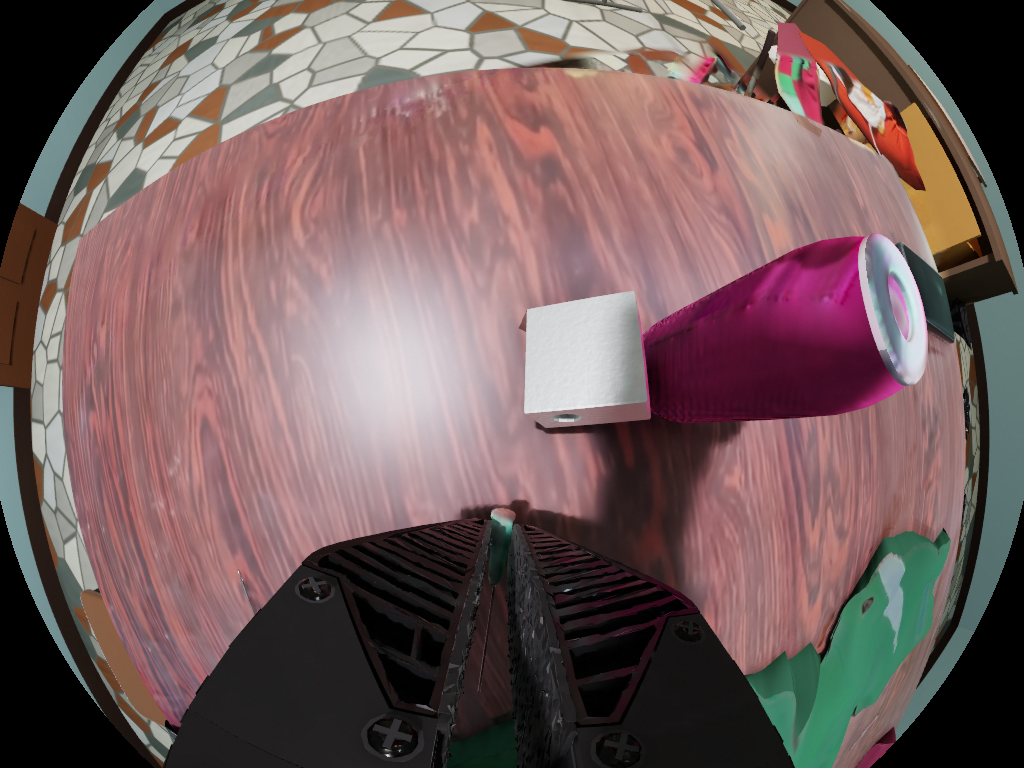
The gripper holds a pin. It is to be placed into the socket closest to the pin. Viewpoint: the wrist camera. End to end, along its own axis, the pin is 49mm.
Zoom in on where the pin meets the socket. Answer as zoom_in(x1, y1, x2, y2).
zoom_in(430, 350, 700, 620)
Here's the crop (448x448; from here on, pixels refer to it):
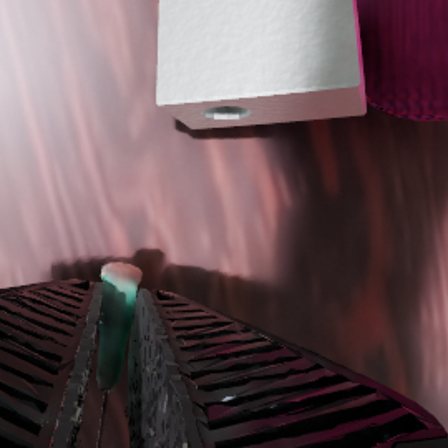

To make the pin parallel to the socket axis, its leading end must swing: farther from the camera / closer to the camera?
closer
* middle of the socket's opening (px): (226, 113)
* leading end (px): (121, 271)
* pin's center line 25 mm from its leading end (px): (103, 414)
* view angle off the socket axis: 75 degrees
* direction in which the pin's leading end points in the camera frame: [0.10, -0.68, 0.73]
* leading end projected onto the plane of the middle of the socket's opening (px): (128, 110)
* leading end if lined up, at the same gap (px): (225, 274)
